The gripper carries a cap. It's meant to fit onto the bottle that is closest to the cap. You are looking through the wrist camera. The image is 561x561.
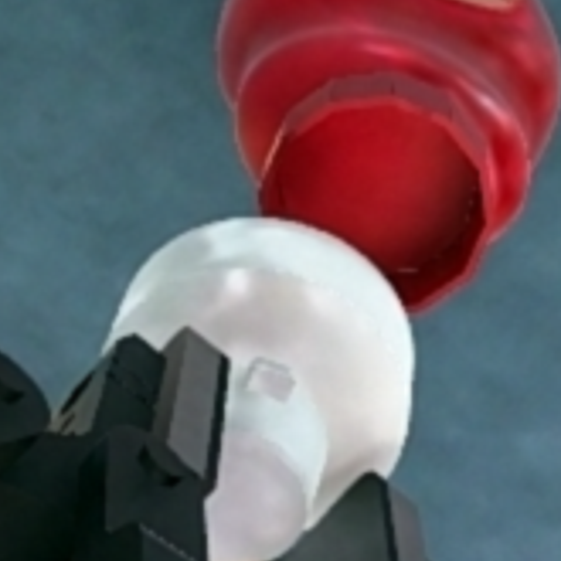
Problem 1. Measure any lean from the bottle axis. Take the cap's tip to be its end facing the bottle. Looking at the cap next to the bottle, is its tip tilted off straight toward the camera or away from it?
Its tip is tilted off toward the camera.
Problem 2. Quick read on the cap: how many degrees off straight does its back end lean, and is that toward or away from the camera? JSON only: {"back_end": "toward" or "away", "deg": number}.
{"back_end": "away", "deg": 7.6}
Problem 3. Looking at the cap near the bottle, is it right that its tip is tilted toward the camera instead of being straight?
Yes
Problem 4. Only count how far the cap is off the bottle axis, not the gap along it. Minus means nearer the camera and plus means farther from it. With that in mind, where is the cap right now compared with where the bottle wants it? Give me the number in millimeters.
+15 mm
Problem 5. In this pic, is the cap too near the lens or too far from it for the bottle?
Too far
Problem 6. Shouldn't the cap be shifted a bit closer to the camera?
Yes
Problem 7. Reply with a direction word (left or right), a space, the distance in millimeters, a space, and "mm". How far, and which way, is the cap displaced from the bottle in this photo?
left 13 mm
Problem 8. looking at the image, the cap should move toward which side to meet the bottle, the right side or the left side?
the right side
